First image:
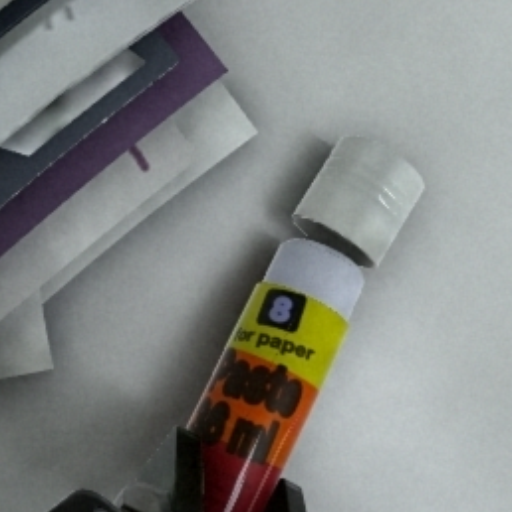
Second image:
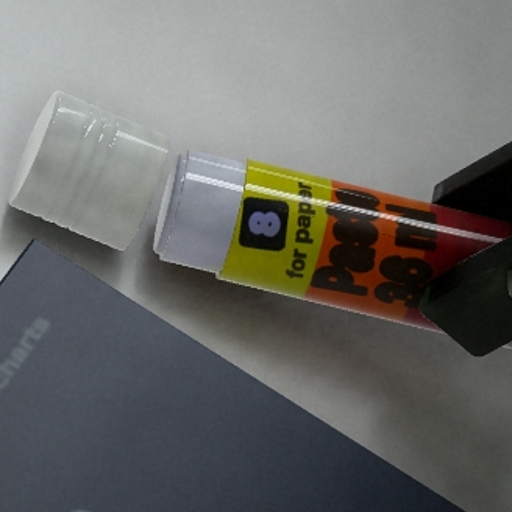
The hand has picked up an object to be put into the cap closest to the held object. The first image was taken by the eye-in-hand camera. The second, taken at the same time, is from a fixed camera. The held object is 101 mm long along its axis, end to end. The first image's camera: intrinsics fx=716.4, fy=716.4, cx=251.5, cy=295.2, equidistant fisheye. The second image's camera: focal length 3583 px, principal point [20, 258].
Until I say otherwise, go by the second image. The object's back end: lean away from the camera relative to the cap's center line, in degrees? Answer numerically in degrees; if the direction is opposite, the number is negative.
-4
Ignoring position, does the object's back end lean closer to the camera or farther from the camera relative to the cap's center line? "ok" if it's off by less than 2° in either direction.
Closer
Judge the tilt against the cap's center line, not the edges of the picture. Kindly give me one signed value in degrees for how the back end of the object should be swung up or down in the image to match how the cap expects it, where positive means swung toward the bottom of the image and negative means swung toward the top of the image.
+9°
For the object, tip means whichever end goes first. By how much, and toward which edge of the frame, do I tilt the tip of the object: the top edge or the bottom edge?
9° toward the top edge
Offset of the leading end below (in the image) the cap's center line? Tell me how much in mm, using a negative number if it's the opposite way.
0
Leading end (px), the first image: [324, 258]
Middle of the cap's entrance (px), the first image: [333, 242]
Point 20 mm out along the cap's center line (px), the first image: [297, 300]
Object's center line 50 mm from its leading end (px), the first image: [251, 415]
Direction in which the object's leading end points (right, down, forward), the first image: [0.43, -0.88, 0.22]
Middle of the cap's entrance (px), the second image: [144, 194]
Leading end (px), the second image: [165, 202]
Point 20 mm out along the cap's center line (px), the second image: [222, 226]
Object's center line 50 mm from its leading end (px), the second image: [371, 252]
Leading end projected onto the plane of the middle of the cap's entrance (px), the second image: [144, 193]
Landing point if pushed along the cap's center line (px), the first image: [334, 243]
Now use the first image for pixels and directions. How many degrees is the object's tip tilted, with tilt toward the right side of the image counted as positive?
-6°
